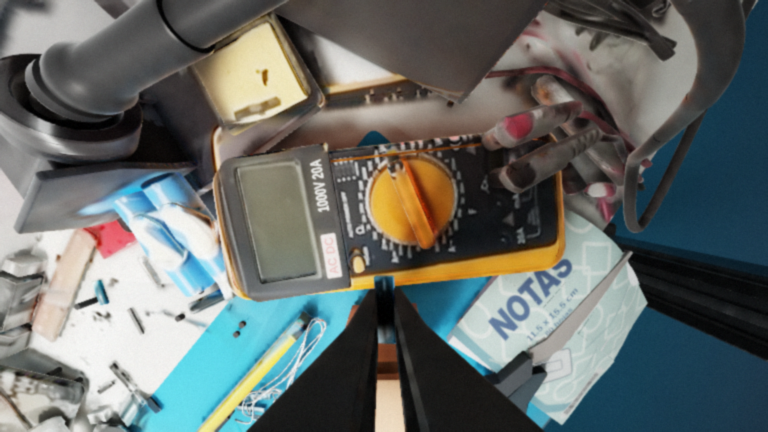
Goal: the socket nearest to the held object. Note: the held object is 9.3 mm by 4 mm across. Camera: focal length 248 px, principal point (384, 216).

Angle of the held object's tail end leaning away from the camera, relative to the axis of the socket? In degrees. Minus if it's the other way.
+12.7

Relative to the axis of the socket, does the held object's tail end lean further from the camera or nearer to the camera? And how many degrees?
Further, 12.7 deg

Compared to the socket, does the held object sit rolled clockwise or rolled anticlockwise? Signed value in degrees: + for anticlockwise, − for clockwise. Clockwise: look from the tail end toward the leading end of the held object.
-10.8

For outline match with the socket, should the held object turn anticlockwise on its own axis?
Yes

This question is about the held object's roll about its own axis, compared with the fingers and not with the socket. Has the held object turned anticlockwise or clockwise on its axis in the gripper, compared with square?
Clockwise

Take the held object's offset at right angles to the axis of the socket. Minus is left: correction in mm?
-1.7 mm

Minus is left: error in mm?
1.7 mm

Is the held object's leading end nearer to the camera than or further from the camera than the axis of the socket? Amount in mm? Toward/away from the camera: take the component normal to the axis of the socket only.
Further, 1.8 mm

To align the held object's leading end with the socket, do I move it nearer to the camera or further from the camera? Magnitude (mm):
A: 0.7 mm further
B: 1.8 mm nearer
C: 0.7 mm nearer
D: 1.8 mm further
B
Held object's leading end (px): (386, 342)
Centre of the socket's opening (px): (384, 367)
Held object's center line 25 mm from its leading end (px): (384, 284)
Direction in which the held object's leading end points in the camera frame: [0.04, 0.99, -0.12]
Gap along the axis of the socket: 10.3 mm
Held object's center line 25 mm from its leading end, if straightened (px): (384, 288)
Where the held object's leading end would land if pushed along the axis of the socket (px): (387, 364)
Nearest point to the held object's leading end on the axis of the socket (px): (383, 345)
